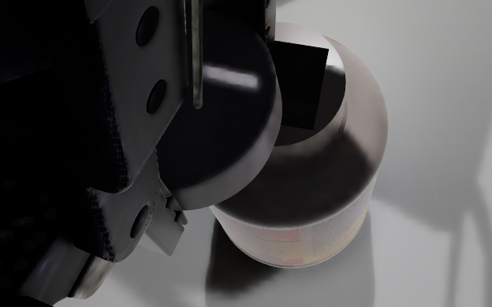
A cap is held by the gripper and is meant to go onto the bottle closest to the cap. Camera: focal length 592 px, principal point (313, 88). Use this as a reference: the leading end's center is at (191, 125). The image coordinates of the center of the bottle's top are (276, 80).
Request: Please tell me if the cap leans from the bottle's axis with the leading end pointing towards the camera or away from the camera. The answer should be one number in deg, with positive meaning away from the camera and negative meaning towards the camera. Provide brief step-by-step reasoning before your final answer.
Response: Leading end at (191, 125)
10 mm back along its center line: (178, 104)
If it were straight, that would be at (181, 106)
The difference has a component of 2.9 px away from the camera
At about 4.61 px/mm, that's 2.9 / 4.61 = 0.6 mm
Its back end leans asin(0.6 / 10) = 3° that way, so its leading end points towards the camera
Final answer: -3
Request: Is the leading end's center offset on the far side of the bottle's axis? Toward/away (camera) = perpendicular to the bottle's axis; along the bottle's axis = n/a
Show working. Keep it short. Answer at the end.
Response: Leading end at (191, 125), bottle at (276, 80)
Gap along the axis ≈ 7.3 mm
Pushed straight on, it lands at (198, 138)
Its miss has a component of 31.6 px towards the camera
Scale that way ≈ 4.03 px/mm
Offset = 31.6 / 4.03 = 7.8 mm
Final answer: no
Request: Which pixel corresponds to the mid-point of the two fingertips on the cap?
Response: (183, 123)
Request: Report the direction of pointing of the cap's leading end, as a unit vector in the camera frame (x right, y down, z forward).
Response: [0.06, 0.47, 0.88]
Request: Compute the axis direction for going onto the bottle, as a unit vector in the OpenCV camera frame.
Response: [0.01, 0.43, 0.90]
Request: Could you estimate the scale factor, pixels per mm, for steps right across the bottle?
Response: 4.3
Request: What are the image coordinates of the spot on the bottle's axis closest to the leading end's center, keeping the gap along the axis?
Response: (274, 66)
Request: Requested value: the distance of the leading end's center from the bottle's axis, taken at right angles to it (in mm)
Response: 21.9 mm
